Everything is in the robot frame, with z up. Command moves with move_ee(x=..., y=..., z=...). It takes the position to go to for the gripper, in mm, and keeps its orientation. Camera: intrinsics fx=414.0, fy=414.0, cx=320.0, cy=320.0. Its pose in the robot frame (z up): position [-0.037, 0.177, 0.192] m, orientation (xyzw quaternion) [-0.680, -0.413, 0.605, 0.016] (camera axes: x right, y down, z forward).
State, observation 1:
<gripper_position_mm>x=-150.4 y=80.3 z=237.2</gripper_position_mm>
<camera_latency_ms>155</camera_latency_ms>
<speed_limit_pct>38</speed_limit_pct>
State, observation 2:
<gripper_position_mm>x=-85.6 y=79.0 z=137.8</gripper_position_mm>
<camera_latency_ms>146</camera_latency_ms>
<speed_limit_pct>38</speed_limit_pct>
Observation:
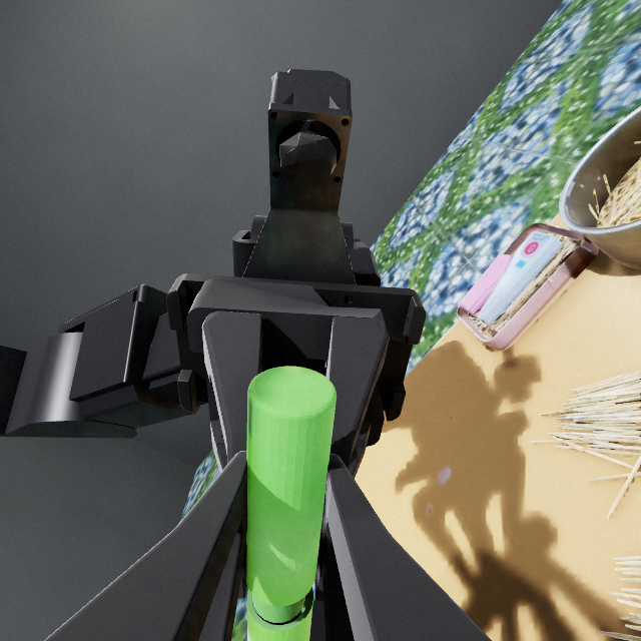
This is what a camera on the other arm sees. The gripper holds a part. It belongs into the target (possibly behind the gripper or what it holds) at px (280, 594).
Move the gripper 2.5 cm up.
move_ee(x=-85.6, y=79.0, z=162.8)

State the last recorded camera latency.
146 ms

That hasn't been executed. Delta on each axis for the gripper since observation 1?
x=64.8 y=-1.3 z=-99.4

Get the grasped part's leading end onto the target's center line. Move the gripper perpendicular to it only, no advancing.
move_ee(x=-87.4, y=78.9, z=137.5)
